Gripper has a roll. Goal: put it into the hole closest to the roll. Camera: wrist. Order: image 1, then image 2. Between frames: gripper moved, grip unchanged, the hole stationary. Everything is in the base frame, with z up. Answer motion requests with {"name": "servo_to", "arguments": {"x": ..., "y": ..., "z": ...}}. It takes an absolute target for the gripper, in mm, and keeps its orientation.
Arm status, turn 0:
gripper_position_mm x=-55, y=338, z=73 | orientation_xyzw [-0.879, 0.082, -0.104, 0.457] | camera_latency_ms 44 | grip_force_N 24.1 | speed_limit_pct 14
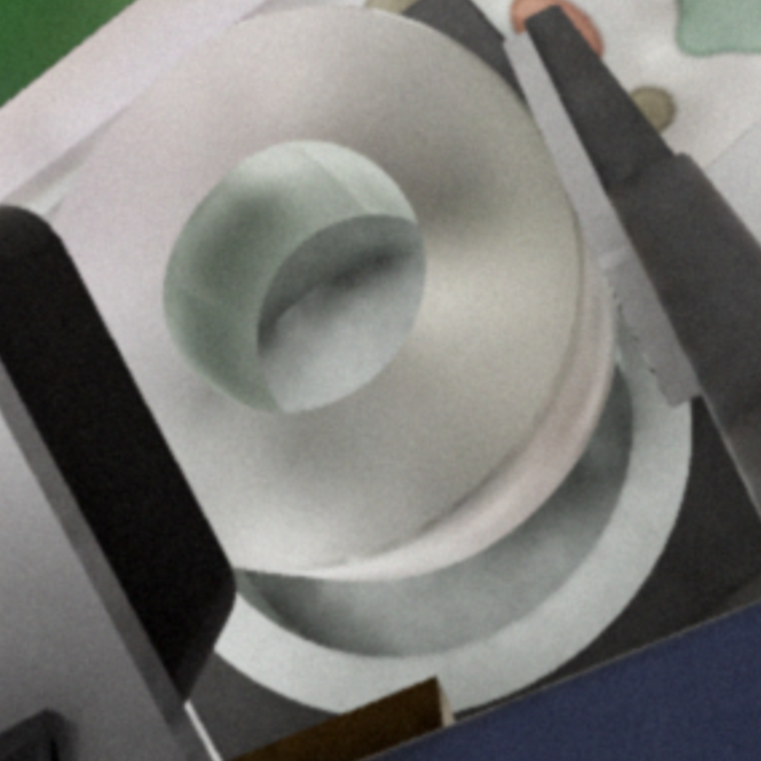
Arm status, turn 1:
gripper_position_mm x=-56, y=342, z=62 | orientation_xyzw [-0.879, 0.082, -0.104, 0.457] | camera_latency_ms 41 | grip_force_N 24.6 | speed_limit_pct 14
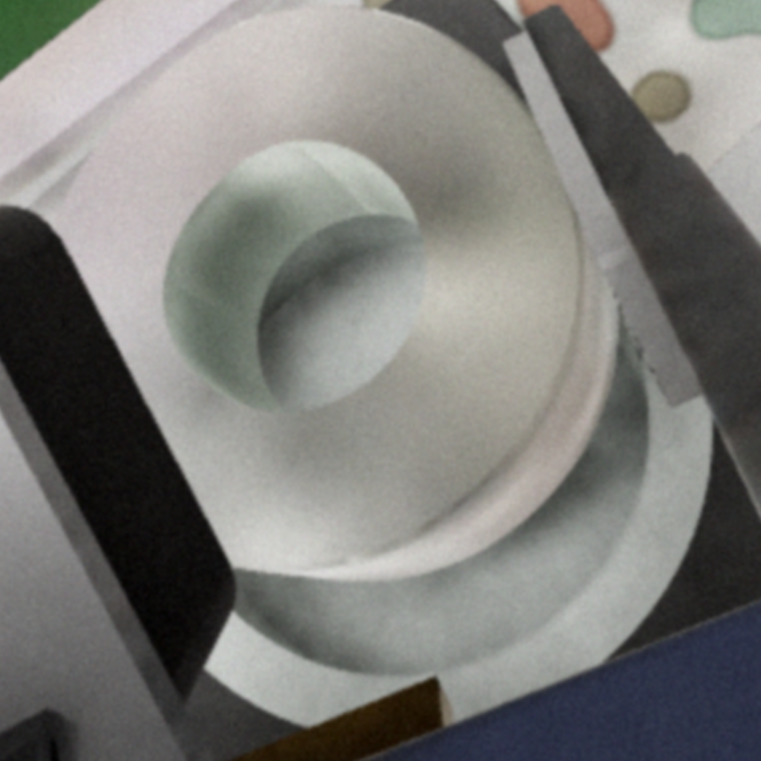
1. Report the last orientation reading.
[-0.879, 0.082, -0.104, 0.457]
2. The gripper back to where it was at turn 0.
{"name": "servo_to", "arguments": {"x": -55, "y": 338, "z": 73}}
